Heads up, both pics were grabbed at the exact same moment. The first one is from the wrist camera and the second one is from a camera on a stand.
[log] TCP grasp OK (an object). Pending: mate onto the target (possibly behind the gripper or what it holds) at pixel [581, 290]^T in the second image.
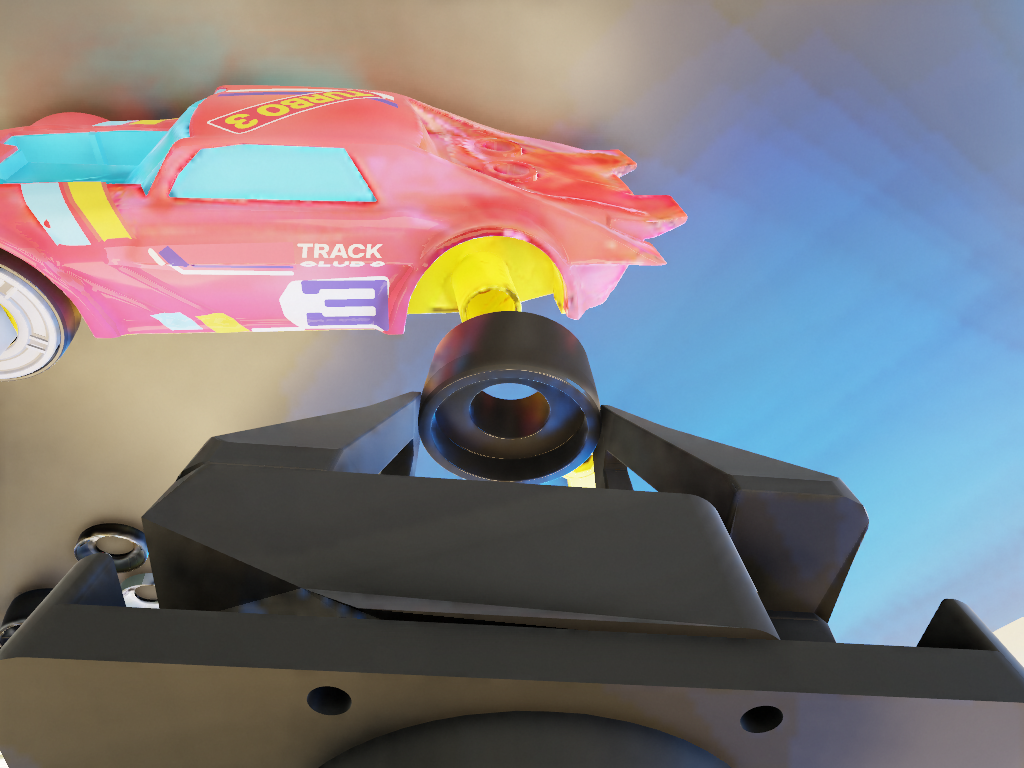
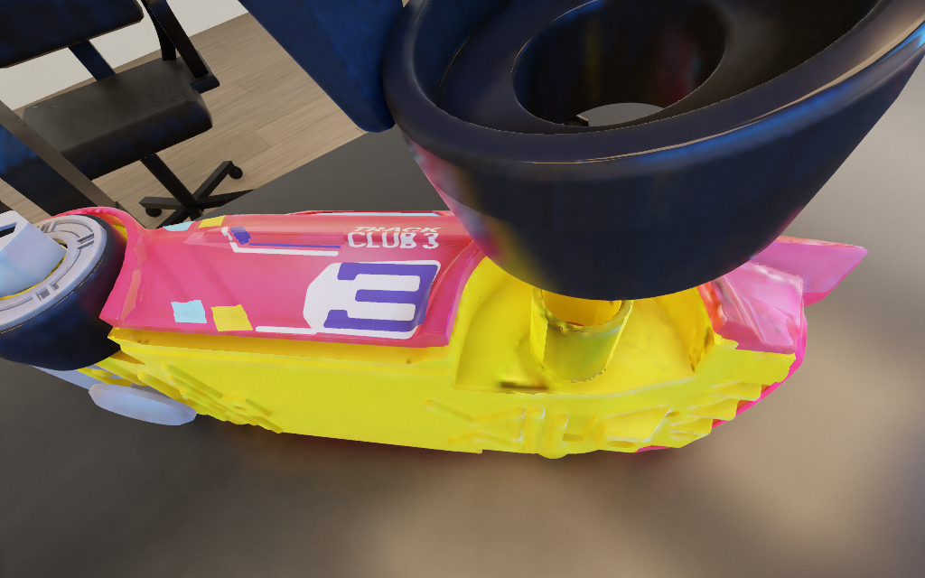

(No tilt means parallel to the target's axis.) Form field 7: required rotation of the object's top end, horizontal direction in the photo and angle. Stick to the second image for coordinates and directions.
Right, 9°
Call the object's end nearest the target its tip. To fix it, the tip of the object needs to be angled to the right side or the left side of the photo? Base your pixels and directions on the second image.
It needs to be angled to the left side.
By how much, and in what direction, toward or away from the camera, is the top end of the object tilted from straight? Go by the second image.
9° toward the camera
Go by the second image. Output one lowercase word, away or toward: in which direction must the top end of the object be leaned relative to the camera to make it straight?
away
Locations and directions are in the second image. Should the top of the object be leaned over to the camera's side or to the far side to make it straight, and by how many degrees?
To the far side, 9 degrees.
